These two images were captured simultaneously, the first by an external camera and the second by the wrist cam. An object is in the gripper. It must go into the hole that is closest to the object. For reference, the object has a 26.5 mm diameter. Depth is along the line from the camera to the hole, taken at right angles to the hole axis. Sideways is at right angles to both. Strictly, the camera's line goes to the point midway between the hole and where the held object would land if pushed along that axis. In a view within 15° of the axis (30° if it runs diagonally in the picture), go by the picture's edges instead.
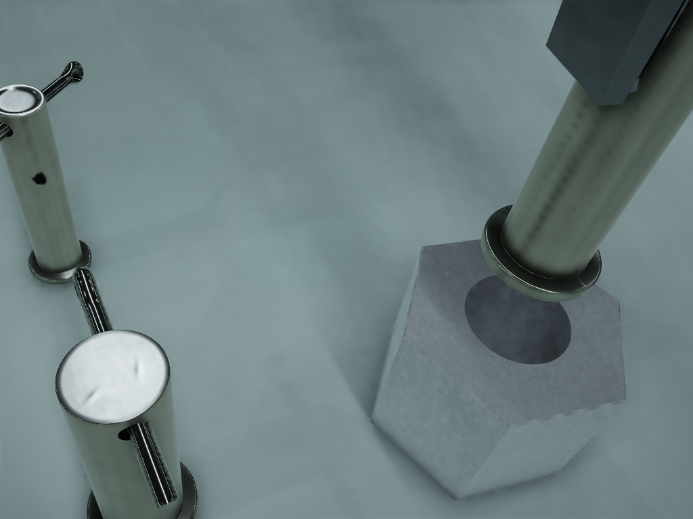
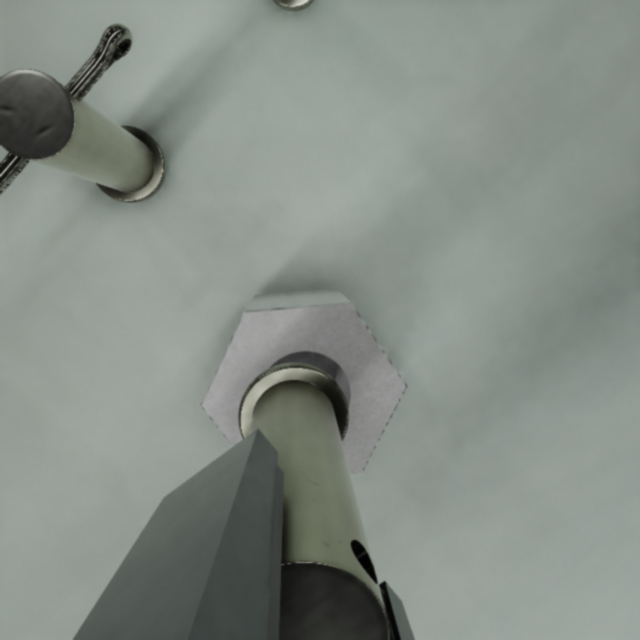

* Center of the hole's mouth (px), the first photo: (517, 317)
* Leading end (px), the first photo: (538, 255)
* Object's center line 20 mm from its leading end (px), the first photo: (576, 189)
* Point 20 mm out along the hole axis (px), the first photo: (547, 267)
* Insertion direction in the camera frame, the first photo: [-0.15, 0.65, 0.74]
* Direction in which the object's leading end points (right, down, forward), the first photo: [-0.16, 0.64, 0.75]
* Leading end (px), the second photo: (293, 414)
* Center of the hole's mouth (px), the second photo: (305, 396)
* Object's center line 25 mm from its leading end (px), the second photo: (294, 463)
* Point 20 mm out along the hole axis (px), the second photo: (308, 420)
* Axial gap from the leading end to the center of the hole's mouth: 26.1 mm
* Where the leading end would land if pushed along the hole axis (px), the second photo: (292, 382)
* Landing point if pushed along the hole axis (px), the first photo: (499, 322)

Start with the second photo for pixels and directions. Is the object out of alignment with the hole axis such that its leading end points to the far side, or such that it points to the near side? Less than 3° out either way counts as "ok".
ok

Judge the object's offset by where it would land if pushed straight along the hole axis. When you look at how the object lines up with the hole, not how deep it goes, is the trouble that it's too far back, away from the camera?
No

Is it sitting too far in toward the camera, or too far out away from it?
Too far in toward the camera

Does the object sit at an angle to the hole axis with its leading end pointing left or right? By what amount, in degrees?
0°

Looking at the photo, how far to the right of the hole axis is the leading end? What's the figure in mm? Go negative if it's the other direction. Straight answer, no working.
-3.4

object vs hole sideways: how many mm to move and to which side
3.4 mm, right

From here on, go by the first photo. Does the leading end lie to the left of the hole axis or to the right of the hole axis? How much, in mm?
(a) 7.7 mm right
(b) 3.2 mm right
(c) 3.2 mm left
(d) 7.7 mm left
c

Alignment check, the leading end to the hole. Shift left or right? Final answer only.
Right
